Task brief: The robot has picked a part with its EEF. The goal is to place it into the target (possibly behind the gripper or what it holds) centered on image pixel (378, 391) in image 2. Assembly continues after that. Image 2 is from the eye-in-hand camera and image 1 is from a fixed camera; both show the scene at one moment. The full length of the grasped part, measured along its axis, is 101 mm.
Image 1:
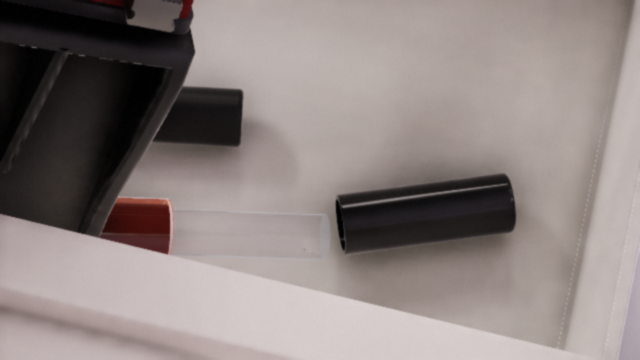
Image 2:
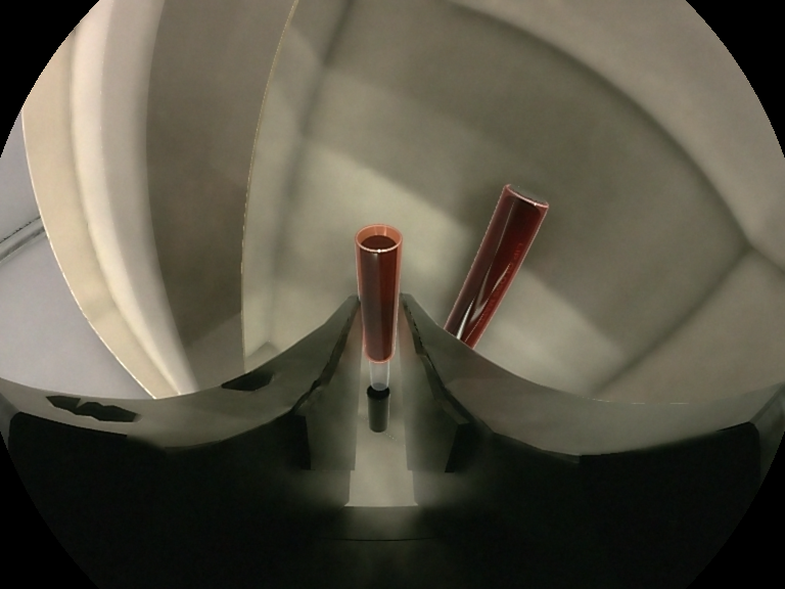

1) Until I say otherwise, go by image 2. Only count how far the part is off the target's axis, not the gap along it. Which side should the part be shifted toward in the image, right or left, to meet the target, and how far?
Left, 1 mm
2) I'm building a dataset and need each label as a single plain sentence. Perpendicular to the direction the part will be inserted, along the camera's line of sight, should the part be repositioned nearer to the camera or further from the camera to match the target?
It should be repositioned nearer to the camera.
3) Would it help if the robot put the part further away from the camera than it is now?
No
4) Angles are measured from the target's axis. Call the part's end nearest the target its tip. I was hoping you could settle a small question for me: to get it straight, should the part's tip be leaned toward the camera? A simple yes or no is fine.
Yes
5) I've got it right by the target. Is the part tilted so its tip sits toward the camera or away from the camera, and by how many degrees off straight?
Tip away from the camera, 13°
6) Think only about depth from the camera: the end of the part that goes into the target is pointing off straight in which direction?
Away from the camera
